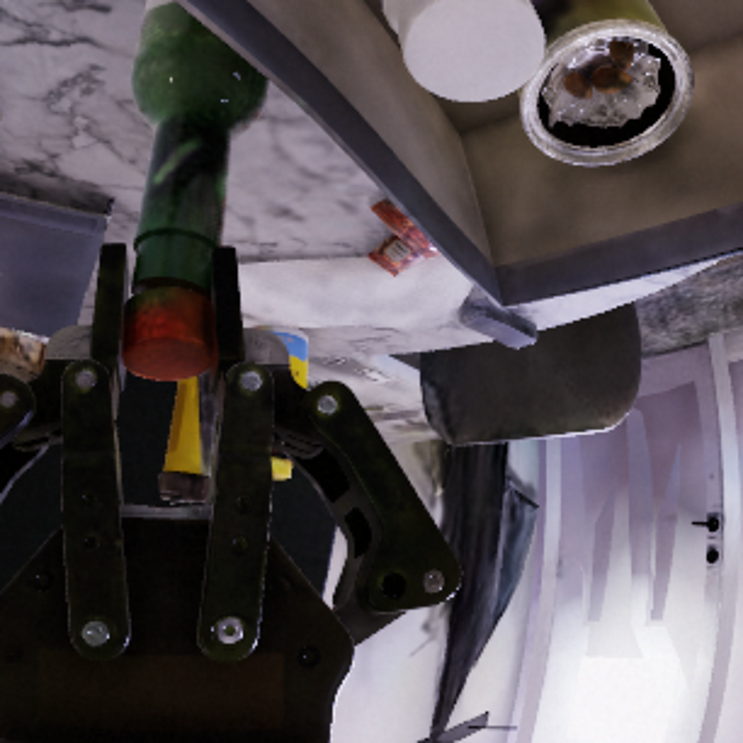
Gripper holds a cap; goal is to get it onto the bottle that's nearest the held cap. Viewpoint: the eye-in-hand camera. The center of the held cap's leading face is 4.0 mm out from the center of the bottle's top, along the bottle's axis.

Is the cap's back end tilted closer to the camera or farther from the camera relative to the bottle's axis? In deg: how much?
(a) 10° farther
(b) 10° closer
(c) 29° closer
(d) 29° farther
b

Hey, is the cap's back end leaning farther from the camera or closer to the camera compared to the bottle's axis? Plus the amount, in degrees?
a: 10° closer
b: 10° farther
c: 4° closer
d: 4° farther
a

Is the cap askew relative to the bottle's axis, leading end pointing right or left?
Left

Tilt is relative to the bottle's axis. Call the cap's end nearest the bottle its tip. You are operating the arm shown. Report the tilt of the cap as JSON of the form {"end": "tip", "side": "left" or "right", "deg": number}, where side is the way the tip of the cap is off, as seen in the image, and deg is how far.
{"end": "tip", "side": "left", "deg": 7}
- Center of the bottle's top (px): [171, 295]
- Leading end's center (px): [168, 312]
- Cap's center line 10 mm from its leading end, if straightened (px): [163, 346]
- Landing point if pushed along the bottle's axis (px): [169, 299]
